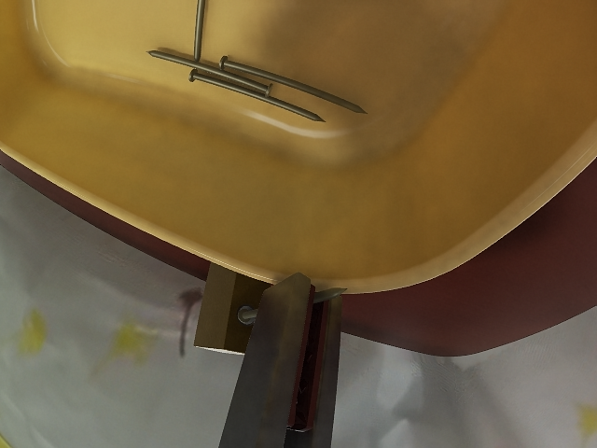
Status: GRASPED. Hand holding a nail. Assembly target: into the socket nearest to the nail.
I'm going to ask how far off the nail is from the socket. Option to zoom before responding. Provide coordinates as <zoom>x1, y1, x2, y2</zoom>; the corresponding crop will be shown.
<zoom>180, 260, 280, 360</zoom>
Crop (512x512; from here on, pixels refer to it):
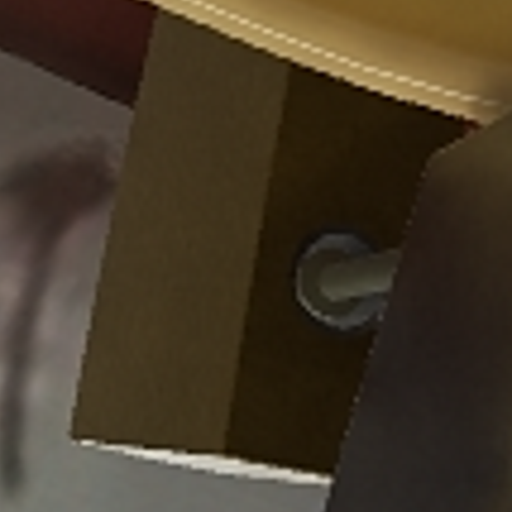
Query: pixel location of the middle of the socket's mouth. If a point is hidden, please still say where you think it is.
[341, 280]
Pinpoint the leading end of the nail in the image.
[327, 283]
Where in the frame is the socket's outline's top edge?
[331, 234]
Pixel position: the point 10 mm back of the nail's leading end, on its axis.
[383, 271]
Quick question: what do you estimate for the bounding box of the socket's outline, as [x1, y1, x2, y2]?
[297, 233, 384, 328]
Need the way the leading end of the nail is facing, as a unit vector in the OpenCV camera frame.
[-0.60, 0.38, 0.71]
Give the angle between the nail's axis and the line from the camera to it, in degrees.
26°
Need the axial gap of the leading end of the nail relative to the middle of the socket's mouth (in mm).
16.2 mm
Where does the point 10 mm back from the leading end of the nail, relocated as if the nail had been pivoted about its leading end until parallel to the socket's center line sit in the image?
[384, 273]
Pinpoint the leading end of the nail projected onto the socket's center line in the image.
[424, 265]
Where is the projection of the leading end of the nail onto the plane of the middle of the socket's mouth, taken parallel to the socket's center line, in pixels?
[252, 297]
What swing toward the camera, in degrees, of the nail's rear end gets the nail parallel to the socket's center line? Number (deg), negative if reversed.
0
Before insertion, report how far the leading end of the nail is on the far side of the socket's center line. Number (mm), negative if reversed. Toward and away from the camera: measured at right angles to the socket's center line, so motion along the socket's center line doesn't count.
-9.7
